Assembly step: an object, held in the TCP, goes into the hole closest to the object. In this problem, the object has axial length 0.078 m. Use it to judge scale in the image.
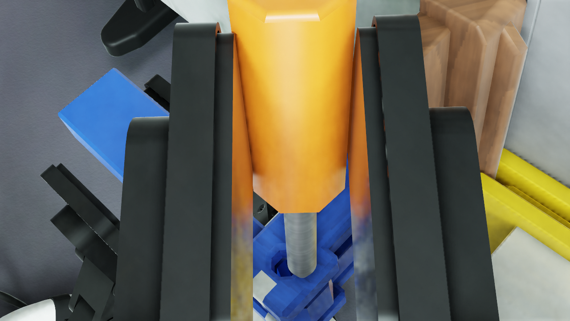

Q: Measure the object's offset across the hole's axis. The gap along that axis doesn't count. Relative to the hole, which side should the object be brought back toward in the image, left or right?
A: Left

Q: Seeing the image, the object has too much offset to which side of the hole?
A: The right

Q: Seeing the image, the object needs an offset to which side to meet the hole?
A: The left

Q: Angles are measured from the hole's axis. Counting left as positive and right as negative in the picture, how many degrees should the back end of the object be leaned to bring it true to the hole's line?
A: 7°

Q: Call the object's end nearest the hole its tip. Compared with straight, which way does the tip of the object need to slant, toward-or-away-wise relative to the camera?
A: Away from the camera

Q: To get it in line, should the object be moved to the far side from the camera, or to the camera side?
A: To the far side from the camera, 7.2 mm.
